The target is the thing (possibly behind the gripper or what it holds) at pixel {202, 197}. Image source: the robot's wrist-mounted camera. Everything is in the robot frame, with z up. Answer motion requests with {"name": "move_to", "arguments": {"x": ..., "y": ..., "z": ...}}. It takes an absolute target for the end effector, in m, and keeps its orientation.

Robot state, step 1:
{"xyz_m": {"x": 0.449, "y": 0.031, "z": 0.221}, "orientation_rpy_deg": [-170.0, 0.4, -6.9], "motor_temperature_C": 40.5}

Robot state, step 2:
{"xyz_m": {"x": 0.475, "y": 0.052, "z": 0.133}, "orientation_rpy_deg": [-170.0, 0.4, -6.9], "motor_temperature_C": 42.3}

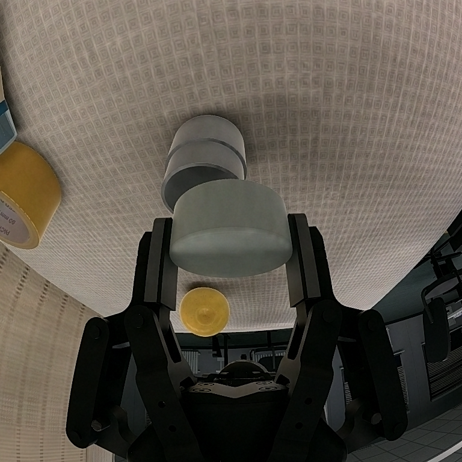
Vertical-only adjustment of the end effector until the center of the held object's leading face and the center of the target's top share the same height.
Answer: {"name": "move_to", "arguments": {"x": 0.475, "y": 0.052, "z": 0.116}}
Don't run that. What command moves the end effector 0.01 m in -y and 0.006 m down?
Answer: {"name": "move_to", "arguments": {"x": 0.475, "y": 0.042, "z": 0.127}}
